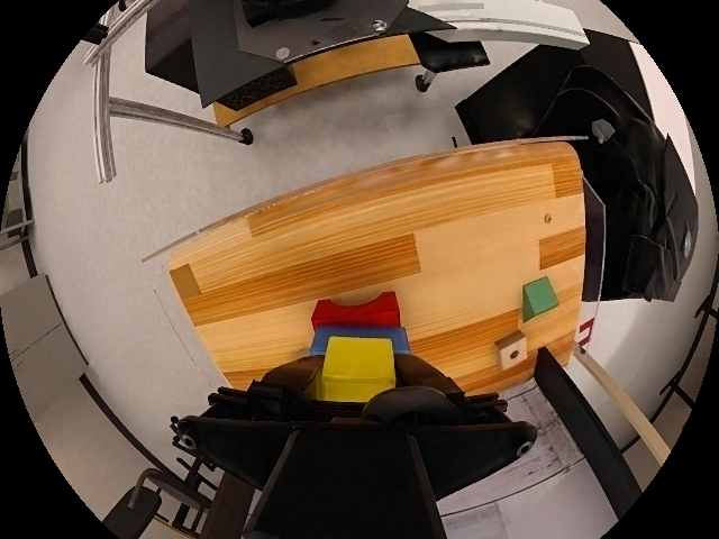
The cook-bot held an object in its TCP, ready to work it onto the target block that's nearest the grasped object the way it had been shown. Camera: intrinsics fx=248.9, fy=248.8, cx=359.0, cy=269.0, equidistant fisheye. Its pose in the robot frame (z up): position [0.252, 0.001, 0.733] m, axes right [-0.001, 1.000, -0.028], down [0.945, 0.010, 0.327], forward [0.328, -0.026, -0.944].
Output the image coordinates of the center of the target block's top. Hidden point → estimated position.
(360, 369)
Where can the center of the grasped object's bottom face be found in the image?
(359, 358)
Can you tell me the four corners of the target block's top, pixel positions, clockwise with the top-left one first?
(309, 349), (411, 350), (406, 384), (313, 382)
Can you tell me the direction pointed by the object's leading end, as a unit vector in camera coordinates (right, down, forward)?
[0.02, -0.33, 0.94]
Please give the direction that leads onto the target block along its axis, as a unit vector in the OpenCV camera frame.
[0.03, -0.33, 0.94]
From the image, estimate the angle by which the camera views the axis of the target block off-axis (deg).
42°
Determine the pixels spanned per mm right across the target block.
1.6
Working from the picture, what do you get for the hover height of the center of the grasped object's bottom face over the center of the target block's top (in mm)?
14.8 mm
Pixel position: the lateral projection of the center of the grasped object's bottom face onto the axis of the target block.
(359, 386)
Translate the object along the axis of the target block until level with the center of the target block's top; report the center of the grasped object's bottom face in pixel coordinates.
(360, 342)
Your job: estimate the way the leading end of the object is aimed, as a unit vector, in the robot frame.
[-0.01, -0.01, -1.00]
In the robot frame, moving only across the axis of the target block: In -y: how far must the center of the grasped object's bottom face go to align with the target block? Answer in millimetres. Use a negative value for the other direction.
0.0
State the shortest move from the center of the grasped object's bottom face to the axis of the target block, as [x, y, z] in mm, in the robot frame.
[20.7, 0.0, 0.0]
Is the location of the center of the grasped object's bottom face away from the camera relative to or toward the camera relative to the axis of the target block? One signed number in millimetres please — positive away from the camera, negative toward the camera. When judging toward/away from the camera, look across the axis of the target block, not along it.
-20.7
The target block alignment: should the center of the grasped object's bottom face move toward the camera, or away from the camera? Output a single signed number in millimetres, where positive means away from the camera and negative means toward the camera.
20.7
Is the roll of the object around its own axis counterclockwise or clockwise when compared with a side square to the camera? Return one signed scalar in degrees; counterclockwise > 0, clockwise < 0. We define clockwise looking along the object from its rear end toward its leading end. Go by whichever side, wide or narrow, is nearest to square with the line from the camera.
0
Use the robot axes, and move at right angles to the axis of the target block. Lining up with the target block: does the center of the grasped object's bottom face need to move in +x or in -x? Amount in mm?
+x, 20.7 mm
